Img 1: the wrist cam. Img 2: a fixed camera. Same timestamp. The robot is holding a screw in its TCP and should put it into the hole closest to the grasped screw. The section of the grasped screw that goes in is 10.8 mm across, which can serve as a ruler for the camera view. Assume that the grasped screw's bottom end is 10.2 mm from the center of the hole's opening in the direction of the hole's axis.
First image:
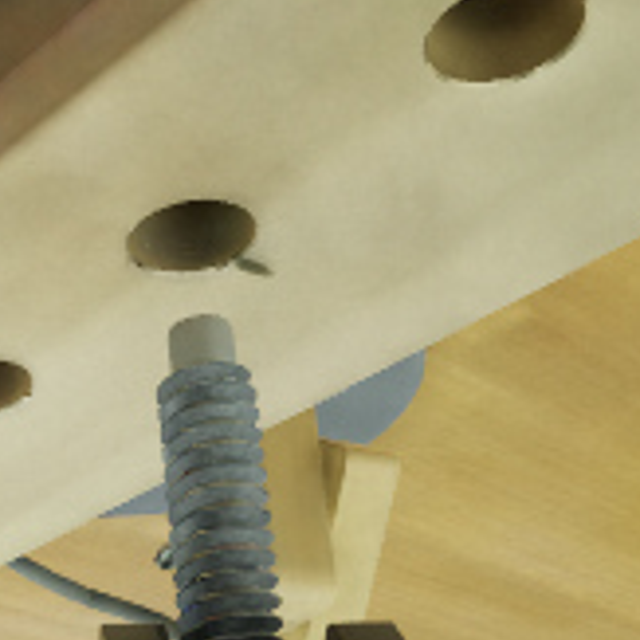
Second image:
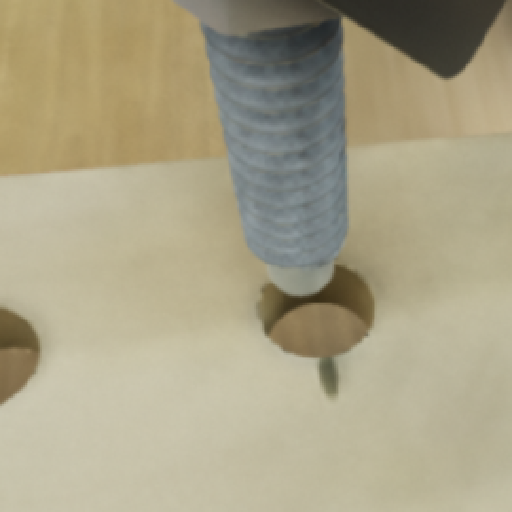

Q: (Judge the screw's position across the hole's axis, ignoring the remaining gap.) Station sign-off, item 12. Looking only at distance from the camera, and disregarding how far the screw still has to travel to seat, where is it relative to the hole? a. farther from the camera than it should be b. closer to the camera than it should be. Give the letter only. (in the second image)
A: b

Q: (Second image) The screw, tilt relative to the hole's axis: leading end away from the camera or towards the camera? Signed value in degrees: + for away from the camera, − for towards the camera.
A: 0.7
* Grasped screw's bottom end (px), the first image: (199, 328)
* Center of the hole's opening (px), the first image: (192, 239)
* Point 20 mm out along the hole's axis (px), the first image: (208, 397)
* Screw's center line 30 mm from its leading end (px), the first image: (225, 578)
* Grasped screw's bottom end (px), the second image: (301, 271)
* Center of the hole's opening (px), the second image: (317, 307)
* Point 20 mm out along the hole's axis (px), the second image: (309, 204)
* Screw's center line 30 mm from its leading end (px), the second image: (277, 66)
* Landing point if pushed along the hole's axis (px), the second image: (305, 318)
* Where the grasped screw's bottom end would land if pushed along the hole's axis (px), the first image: (191, 250)
